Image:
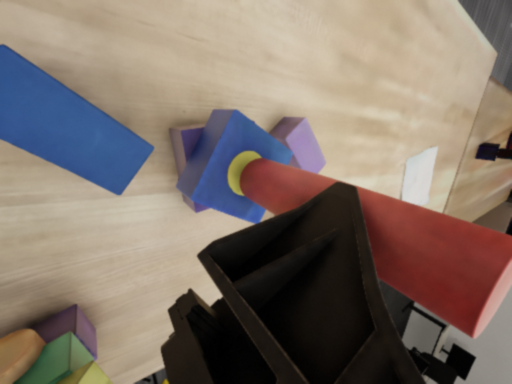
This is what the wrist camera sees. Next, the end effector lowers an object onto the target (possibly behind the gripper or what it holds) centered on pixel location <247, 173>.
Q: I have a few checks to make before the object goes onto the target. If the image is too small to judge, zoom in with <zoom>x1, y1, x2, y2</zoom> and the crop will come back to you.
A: <zoom>210, 70, 480, 340</zoom>
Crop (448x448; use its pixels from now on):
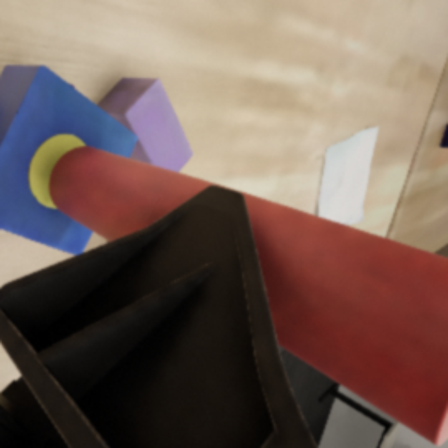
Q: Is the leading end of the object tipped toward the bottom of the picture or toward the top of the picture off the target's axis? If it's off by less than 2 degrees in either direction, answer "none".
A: none
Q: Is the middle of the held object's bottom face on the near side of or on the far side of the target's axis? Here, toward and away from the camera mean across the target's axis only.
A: far side
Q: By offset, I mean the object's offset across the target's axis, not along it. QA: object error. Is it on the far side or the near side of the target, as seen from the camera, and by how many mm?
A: Far side, 11 mm
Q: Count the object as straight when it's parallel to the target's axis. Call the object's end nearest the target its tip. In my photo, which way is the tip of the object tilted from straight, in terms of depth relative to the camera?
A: Away from the camera
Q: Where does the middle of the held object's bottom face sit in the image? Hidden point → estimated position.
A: (80, 181)
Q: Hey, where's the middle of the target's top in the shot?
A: (62, 172)
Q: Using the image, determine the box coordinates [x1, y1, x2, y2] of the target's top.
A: [29, 134, 92, 208]
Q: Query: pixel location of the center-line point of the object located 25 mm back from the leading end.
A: (109, 194)
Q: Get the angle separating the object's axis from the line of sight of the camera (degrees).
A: 36.1
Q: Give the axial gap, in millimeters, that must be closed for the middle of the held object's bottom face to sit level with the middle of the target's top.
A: 3 mm
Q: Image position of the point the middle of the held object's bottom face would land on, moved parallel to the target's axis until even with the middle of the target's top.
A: (77, 179)
